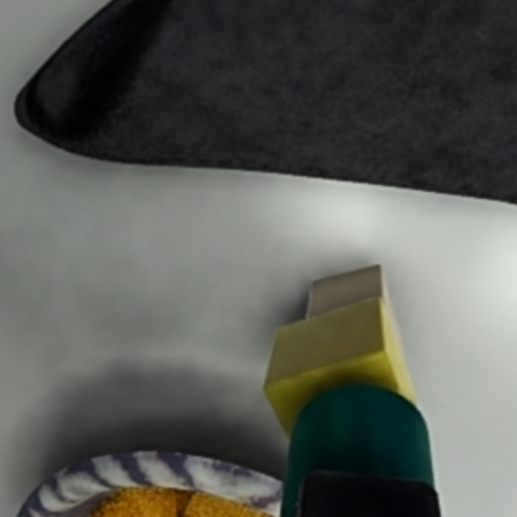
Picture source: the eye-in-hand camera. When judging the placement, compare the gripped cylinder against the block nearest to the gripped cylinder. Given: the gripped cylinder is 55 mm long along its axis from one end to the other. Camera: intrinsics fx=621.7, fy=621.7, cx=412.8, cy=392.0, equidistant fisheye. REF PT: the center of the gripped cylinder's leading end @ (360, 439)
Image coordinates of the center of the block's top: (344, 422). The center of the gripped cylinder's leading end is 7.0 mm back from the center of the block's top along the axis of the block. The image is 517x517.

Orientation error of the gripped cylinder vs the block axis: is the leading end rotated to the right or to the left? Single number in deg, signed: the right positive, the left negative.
-0.9
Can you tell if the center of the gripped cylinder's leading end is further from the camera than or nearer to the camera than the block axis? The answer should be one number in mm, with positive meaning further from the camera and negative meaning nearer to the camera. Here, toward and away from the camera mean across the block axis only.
-1
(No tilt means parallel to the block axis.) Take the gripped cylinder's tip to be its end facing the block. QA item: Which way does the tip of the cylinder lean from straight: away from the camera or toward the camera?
The tip leans 3.8° toward the camera.
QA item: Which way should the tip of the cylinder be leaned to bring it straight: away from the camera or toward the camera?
The tip should be leaned 3.8° away from the camera.
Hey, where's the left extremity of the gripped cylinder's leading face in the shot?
(290, 437)
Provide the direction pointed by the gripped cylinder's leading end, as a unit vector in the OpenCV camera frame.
[-0.08, -0.59, 0.81]
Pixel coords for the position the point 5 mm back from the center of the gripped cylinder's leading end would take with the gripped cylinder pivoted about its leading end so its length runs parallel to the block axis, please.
(360, 453)
